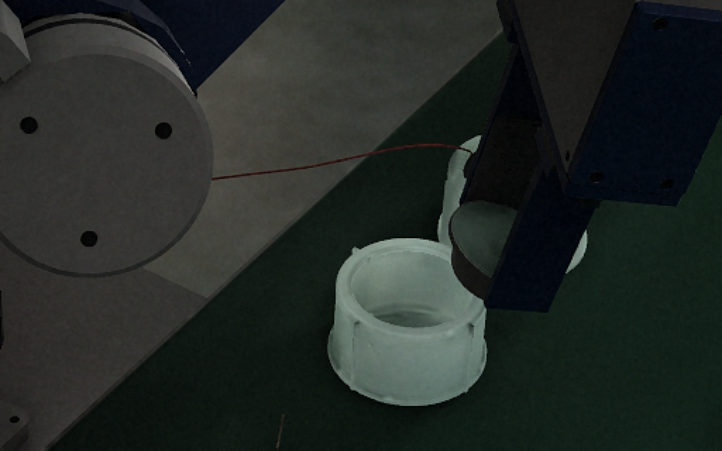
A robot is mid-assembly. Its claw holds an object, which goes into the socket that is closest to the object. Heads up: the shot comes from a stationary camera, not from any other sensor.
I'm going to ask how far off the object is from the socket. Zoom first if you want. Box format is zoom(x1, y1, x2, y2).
zoom(250, 50, 650, 450)
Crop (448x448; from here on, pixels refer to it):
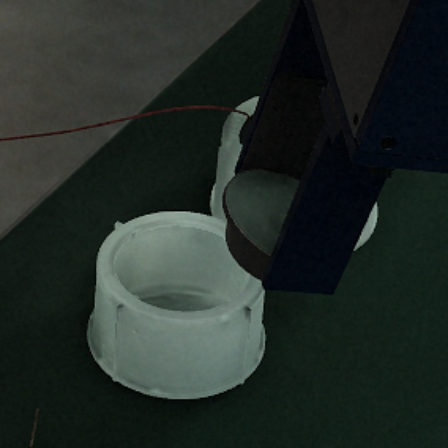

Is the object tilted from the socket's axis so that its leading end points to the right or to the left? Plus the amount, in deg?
left, 21°

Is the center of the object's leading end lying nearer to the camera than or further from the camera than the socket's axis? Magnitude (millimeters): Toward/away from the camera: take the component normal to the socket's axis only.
further, 3.3 mm

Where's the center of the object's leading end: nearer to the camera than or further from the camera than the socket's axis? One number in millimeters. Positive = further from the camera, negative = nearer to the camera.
3.3

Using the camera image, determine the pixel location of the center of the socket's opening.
(181, 264)

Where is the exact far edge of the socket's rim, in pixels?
(186, 221)

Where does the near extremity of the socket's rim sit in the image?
(176, 310)

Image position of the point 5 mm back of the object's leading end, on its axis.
(271, 246)

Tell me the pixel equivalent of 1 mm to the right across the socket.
2.7

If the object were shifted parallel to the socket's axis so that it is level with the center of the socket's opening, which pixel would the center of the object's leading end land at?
(264, 266)

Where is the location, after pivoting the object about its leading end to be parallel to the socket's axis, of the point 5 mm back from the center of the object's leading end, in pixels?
(266, 245)
